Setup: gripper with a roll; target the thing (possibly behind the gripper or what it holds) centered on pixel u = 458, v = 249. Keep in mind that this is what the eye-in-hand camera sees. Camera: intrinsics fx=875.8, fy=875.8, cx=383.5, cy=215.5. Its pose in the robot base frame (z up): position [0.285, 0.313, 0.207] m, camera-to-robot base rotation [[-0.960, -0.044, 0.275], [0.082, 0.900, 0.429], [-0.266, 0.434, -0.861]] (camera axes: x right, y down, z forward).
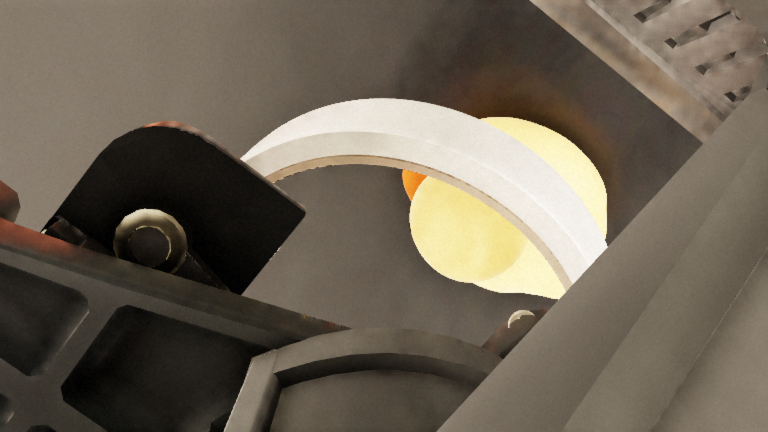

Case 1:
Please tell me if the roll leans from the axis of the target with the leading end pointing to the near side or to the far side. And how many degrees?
Far side, 1°

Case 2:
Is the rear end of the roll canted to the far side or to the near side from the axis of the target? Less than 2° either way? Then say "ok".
ok

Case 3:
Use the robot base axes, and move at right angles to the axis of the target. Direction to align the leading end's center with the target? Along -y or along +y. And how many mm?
-y, 5.4 mm

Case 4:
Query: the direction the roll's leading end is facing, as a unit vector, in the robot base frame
[0.01, 0.01, -1.00]

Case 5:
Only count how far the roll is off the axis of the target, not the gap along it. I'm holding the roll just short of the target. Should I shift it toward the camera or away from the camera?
I should shift it toward the camera.

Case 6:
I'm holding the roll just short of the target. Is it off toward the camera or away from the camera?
It's off away from the camera.

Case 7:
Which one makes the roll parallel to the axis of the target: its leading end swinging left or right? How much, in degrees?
0°

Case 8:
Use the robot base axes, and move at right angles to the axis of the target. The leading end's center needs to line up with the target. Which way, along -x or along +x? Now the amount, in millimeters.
-x, 9.8 mm

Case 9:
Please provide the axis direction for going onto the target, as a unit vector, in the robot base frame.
[0.00, 0.00, -1.00]
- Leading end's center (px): (401,299)
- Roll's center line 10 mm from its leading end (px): (390,324)
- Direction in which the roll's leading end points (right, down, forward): [0.26, -0.43, 0.87]
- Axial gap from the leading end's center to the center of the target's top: 13.5 mm
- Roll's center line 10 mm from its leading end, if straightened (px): (389,324)
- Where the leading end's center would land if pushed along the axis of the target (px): (416,268)
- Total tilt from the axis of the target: 1°
